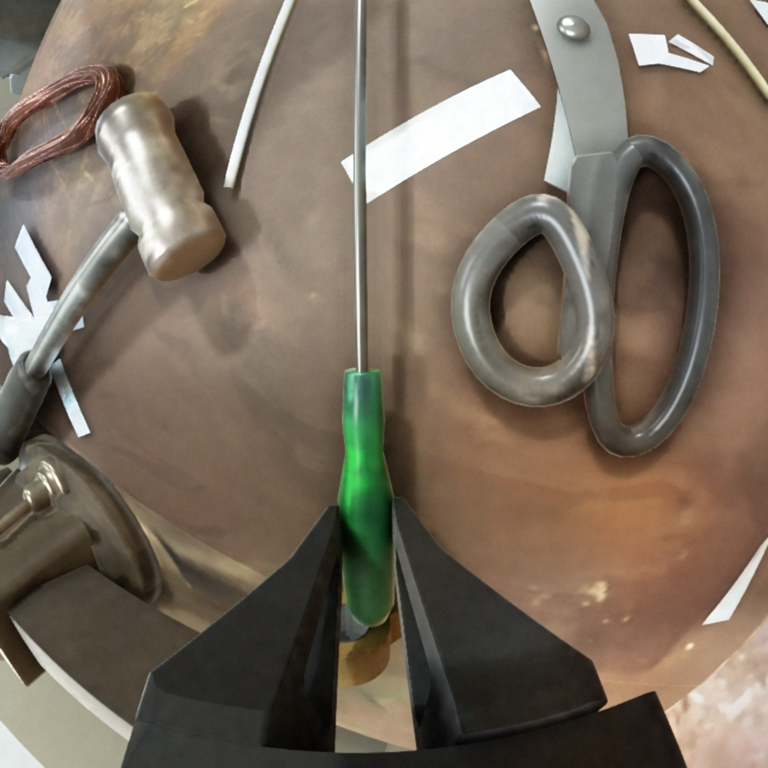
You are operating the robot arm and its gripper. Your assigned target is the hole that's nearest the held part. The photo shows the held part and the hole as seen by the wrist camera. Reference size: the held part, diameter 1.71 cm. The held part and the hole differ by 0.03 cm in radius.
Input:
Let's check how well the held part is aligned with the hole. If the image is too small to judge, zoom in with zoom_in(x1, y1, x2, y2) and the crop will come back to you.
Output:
zoom_in(290, 490, 470, 670)
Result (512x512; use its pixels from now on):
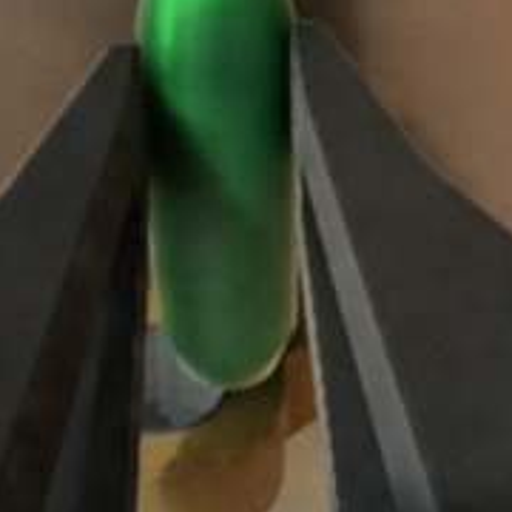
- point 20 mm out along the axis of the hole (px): (146, 272)
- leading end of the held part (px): (229, 358)
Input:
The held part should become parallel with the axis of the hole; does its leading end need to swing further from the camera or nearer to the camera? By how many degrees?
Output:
further, 0.2 degrees
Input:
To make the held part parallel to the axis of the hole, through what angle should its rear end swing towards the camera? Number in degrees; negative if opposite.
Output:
0.2
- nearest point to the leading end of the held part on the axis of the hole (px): (154, 371)
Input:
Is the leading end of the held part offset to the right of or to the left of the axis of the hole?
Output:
right
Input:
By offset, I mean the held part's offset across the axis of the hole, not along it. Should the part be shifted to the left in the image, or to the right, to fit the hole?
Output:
It should be shifted to the left.
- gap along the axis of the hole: 1.3 mm
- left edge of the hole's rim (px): (84, 377)
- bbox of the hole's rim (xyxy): [85, 328, 224, 429]
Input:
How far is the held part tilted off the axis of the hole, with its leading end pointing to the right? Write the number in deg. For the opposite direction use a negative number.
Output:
1.0
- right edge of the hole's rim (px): (225, 375)
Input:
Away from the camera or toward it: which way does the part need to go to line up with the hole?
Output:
toward
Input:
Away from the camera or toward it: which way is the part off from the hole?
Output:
away
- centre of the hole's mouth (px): (155, 377)
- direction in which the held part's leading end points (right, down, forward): [0.01, 0.97, 0.26]
